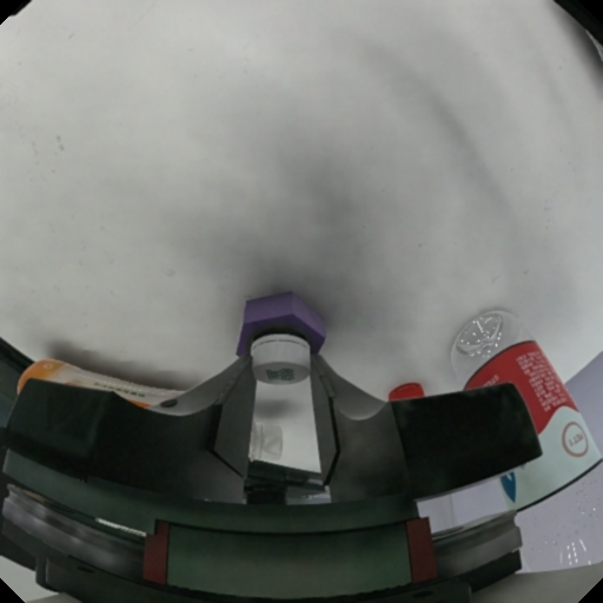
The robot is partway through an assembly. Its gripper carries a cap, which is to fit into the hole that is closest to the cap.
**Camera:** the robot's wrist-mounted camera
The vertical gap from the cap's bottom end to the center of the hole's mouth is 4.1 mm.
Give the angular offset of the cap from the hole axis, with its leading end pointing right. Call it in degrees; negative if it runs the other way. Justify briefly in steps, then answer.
Leading end at (280, 349)
10 mm back along its center line: (280, 366)
If it were straight, that would be at (280, 364)
The difference has a component of 0.1 px left
At about 2.0 px/mm, that's 0.1 / 2.0 = 0.0 mm
Its back end leans asin(0.0 / 10) = 0° that way
Answer: 0

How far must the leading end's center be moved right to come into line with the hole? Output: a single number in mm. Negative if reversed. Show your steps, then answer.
Leading end at (280, 349), hole at (279, 347)
Gap along the axis ≈ 4.1 mm
Pushed straight in, it lands at (280, 343)
Its miss has a component of 0.7 px right
Scale that way ≈ 1.87 px/mm
Offset = 0.7 / 1.87 = 0.4 mm
Answer: -0.4

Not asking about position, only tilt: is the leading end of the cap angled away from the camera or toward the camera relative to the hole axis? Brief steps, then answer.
If it were straight, the cap would be seen about 49° from end-on
It's seen about 61° from end-on
Its back end leans 61 - 49 = 12° away from the camera, so its leading end points toward the camera
Answer: Toward

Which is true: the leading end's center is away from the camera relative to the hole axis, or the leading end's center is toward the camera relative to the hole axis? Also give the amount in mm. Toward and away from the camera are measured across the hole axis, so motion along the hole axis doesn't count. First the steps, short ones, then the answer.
Leading end at (280, 349), hole at (279, 347)
Gap along the axis ≈ 4.1 mm
Pushed straight in, it lands at (280, 343)
Its miss has a component of 4.1 px toward the camera
Scale that way ≈ 1.25 px/mm
Offset = 4.1 / 1.25 = 3.3 mm
Answer: Toward, 3.3 mm

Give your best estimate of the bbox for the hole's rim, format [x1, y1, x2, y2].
[251, 326, 308, 365]

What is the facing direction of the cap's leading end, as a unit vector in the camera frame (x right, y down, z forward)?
[-0.03, -0.79, 0.62]

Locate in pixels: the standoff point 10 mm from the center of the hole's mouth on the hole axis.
(279, 362)

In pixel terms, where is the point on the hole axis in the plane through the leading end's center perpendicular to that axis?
(279, 353)

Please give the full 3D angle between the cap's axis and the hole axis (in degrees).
13°
